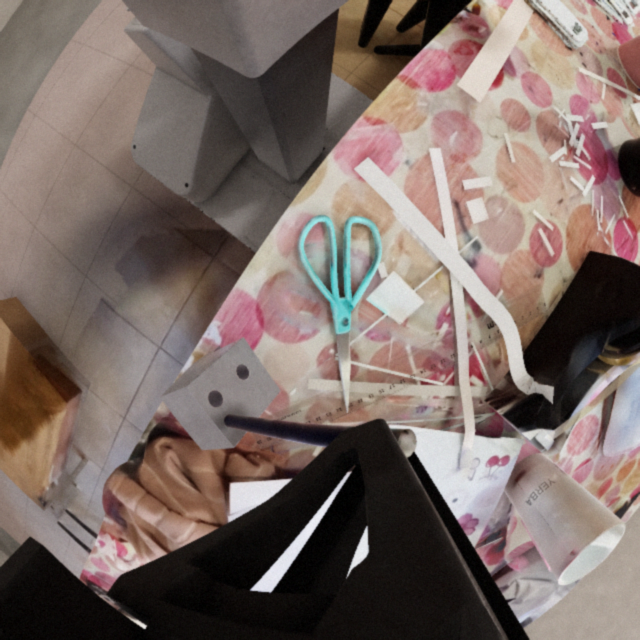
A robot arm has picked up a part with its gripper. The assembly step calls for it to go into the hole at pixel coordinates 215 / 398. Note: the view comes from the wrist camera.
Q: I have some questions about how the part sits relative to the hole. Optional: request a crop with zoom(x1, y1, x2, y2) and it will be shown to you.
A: zoom(190, 380, 290, 480)
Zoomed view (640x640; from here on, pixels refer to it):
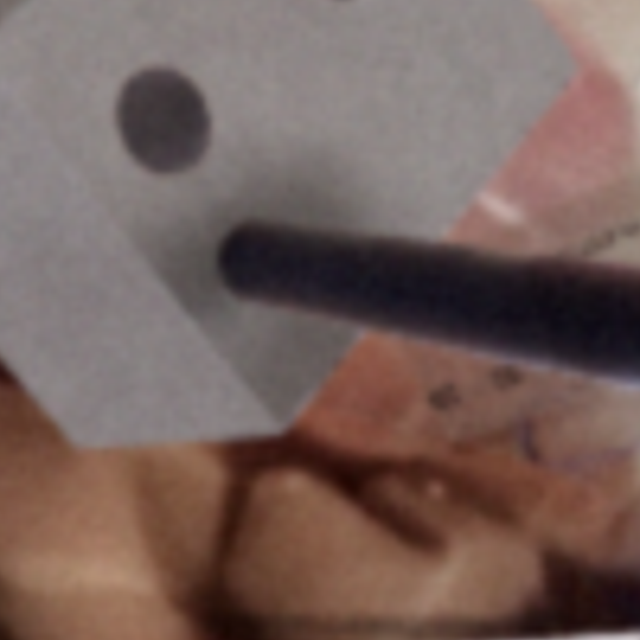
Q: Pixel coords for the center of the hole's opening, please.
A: x=164, y=120
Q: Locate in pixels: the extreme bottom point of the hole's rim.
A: x=178, y=175
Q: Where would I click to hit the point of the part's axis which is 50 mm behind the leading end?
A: x=487, y=302
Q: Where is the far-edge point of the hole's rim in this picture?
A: x=209, y=111
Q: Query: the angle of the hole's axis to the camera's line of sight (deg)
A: 33.4°
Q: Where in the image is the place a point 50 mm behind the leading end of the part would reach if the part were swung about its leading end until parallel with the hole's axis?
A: x=608, y=186
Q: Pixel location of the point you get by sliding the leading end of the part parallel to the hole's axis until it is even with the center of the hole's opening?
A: x=230, y=265
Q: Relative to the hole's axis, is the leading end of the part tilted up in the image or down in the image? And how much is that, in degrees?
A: Up, 6.6°
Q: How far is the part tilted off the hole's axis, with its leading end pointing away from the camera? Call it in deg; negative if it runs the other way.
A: 16.0
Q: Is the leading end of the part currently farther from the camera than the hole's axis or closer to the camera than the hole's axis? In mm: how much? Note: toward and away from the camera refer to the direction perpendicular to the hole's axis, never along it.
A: Farther, 3 mm
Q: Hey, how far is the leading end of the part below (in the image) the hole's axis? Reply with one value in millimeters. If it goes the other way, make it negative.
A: 15
